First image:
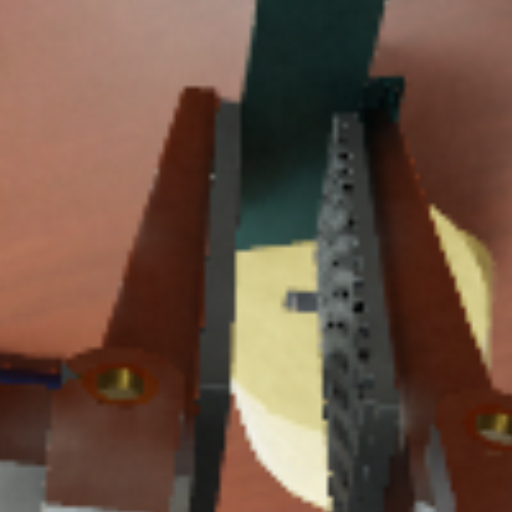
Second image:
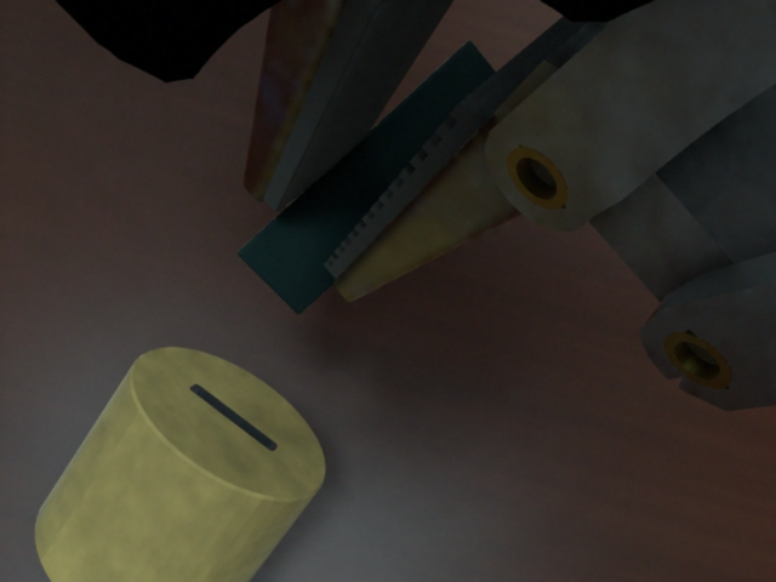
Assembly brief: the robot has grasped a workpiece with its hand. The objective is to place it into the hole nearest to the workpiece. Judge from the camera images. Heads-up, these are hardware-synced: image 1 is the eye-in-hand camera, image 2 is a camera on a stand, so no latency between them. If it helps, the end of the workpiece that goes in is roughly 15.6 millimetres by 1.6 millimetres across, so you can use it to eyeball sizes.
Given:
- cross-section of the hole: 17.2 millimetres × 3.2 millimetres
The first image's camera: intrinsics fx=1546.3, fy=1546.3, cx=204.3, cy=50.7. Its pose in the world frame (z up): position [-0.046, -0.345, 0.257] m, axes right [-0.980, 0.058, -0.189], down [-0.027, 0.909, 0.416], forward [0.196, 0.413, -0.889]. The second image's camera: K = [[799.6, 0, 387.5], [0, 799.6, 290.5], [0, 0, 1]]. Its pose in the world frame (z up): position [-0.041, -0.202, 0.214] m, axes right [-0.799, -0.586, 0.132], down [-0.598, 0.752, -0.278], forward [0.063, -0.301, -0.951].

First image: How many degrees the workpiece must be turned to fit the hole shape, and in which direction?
18° clockwise
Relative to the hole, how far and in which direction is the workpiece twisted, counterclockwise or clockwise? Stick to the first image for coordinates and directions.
It's twisted 18° counterclockwise.
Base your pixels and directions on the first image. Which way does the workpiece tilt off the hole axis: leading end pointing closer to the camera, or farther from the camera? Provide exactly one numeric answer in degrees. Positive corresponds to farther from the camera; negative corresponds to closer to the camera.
-6
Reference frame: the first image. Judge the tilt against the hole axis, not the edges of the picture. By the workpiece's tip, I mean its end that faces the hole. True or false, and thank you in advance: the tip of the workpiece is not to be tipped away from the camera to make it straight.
False
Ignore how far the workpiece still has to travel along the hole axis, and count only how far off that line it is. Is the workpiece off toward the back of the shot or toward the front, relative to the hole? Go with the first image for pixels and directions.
Toward the front
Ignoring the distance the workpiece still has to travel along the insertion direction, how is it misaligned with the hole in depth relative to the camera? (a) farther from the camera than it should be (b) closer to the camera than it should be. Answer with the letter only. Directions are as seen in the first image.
b
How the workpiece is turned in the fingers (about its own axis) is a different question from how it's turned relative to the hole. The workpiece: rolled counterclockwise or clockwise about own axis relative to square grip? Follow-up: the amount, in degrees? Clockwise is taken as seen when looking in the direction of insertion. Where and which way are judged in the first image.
16° counterclockwise
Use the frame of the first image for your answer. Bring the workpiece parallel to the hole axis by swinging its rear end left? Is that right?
yes
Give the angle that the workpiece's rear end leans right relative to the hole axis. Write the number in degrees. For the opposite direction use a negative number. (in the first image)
14
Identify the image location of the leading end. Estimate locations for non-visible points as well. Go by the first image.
(274, 243)
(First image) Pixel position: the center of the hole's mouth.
(348, 302)
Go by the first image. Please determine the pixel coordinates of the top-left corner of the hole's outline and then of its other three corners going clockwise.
(292, 290), (405, 295), (404, 315), (290, 309)
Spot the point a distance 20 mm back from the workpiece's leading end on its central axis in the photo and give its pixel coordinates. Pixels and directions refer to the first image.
(291, 153)
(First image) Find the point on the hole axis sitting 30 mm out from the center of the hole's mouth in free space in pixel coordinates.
(332, 209)
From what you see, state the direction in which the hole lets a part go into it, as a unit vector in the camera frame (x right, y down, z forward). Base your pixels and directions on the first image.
[0.15, 0.55, 0.82]
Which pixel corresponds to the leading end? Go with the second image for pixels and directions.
(267, 284)
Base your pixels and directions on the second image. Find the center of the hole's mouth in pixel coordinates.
(233, 417)
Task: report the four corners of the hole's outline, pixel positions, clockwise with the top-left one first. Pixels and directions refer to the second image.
(194, 392), (201, 387), (273, 441), (267, 447)
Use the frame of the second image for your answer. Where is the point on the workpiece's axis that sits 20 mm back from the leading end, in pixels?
(352, 208)
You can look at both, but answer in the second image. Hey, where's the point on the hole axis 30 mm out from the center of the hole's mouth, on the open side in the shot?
(321, 291)
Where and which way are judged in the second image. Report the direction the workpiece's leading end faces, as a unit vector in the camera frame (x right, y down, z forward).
[-0.74, 0.66, 0.09]
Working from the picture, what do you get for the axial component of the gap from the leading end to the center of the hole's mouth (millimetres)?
26.2
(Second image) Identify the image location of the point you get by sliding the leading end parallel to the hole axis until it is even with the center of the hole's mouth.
(192, 397)
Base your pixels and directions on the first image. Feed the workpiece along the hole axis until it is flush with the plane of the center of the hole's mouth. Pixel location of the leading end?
(293, 322)
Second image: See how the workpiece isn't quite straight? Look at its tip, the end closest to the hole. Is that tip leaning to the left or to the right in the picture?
Left
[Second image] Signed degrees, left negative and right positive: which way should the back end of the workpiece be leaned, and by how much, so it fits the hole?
-13°
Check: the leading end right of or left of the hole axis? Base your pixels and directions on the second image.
left
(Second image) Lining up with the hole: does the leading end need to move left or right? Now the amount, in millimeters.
8.5 mm right
